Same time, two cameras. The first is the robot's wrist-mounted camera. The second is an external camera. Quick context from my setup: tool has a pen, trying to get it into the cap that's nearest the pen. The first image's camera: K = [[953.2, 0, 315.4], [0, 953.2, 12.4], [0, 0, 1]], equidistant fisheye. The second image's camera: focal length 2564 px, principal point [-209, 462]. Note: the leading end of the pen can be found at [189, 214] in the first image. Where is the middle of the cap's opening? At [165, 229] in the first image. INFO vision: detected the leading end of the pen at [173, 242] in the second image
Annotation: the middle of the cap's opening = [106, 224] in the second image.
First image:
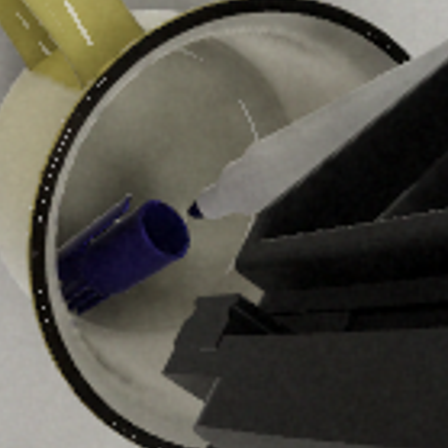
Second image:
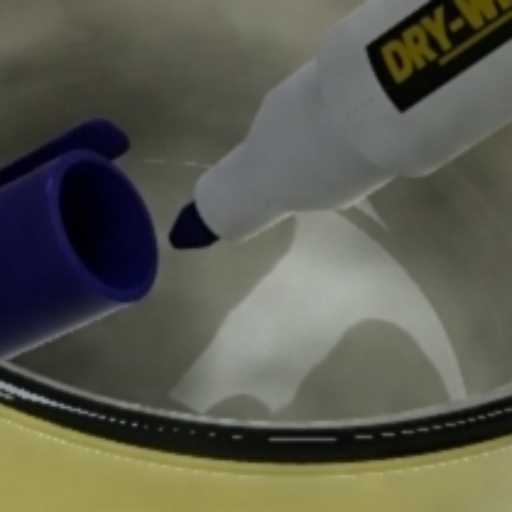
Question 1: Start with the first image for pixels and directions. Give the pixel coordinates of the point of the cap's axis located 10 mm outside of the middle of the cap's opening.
[192, 211]
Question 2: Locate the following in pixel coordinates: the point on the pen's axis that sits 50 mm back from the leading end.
[339, 140]
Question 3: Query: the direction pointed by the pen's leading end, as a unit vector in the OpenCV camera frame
[-0.69, 0.44, 0.58]
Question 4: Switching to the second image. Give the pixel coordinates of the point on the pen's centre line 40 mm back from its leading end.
[481, 30]
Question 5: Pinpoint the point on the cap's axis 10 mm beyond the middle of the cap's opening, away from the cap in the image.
[186, 185]
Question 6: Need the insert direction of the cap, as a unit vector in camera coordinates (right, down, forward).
[-0.66, 0.30, 0.68]
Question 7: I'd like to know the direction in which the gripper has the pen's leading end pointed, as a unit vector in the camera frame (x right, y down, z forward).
[-0.52, 0.37, 0.77]
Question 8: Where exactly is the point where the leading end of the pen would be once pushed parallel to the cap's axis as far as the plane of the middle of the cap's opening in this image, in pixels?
[130, 263]
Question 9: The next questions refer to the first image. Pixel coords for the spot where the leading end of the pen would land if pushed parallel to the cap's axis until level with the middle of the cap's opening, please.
[175, 223]
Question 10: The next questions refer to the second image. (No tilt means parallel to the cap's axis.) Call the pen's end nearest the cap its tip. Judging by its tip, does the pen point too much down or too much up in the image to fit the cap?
down
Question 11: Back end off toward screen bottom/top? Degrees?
Toward screen top, 7°
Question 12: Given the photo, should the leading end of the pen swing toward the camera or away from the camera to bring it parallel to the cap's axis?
Toward
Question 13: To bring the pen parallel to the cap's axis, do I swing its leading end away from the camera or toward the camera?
Toward
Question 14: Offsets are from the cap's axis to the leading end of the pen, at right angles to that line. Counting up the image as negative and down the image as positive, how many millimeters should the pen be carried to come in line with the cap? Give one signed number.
-4.3 mm
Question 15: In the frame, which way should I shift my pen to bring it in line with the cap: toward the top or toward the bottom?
top
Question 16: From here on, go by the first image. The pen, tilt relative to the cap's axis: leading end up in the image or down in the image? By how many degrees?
Up, 5 degrees
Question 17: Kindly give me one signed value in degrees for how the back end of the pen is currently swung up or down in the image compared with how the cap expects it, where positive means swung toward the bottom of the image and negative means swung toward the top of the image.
+5°
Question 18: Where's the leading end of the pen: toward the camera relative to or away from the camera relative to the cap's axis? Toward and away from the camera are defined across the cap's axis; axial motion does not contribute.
Away
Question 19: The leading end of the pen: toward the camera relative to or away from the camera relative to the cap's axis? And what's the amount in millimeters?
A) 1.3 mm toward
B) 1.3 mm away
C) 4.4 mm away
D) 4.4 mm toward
C
